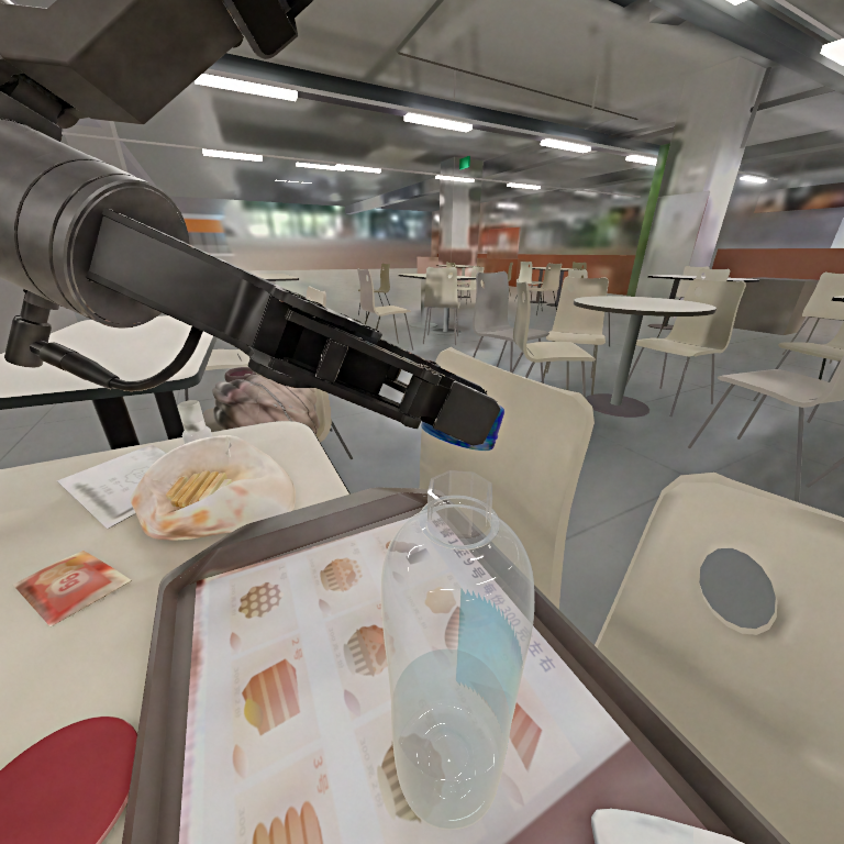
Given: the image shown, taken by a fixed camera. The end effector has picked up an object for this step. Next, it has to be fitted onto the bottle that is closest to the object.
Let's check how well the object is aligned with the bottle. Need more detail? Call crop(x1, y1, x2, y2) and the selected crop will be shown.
crop(370, 400, 540, 570)
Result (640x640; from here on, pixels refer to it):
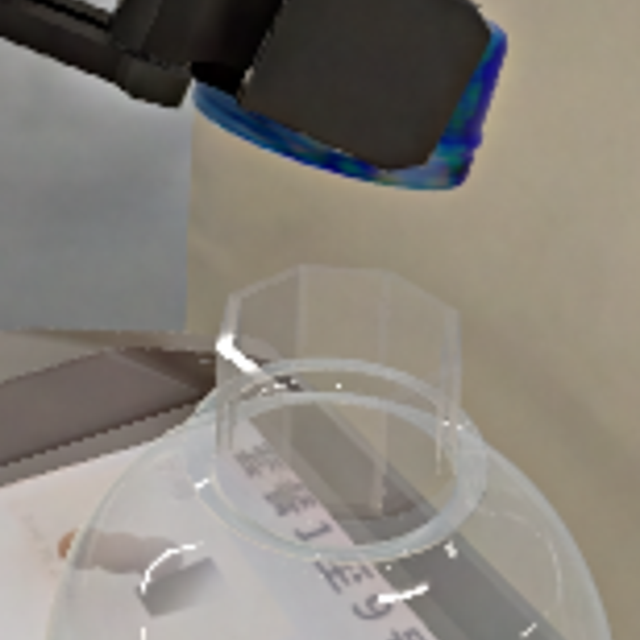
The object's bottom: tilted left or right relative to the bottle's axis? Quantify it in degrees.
left, 14.5°
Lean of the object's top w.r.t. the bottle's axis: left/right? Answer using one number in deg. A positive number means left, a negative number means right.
-14.5
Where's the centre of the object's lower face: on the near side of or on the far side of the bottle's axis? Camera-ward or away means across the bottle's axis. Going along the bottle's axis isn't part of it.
far side
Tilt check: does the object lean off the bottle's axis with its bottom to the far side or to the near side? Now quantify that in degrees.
near side, 14.1°
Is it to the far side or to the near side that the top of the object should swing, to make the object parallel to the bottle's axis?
near side
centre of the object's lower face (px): [327, 137]
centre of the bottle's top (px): [340, 330]
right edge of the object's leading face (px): [465, 179]
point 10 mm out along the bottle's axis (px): [344, 247]
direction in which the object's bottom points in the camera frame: [-0.27, 0.94, 0.20]
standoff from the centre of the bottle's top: 13.8 mm
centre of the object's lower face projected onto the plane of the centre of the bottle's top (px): [323, 245]
